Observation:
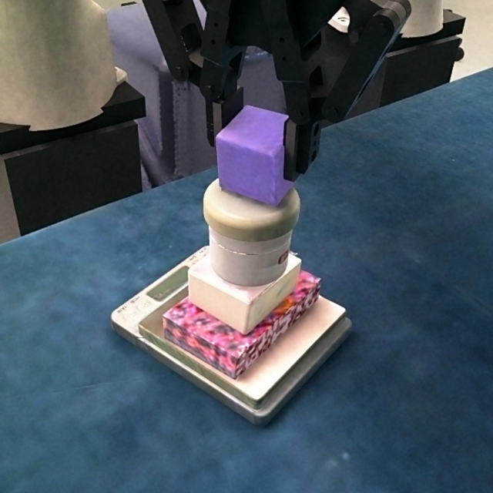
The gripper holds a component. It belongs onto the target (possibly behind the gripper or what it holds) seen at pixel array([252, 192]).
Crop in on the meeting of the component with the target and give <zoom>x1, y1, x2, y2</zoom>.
<zoom>150, 70, 330, 250</zoom>
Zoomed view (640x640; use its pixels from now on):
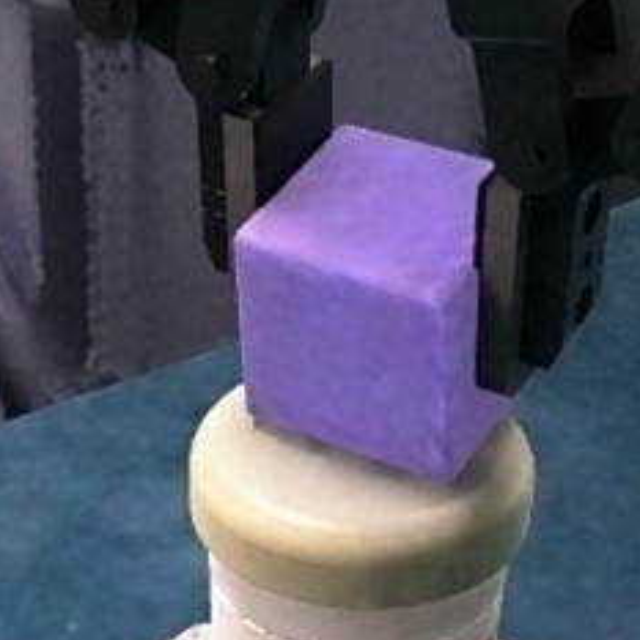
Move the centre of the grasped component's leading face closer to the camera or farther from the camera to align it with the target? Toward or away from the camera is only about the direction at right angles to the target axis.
Closer
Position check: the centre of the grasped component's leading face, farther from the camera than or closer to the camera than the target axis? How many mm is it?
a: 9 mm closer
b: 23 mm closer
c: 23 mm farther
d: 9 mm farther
d
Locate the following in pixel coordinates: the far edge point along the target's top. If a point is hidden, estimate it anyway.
(368, 353)
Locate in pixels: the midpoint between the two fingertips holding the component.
(397, 295)
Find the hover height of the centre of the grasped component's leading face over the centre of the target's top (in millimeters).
3
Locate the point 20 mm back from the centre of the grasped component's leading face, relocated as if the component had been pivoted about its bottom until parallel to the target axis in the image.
(401, 280)
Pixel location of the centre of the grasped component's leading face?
(394, 389)
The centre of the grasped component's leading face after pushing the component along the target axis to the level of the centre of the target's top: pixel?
(394, 405)
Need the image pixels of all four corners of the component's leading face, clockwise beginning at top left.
(341, 298), (548, 358), (454, 488), (237, 420)
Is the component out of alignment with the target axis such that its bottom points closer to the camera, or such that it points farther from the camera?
Farther
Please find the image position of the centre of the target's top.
(363, 433)
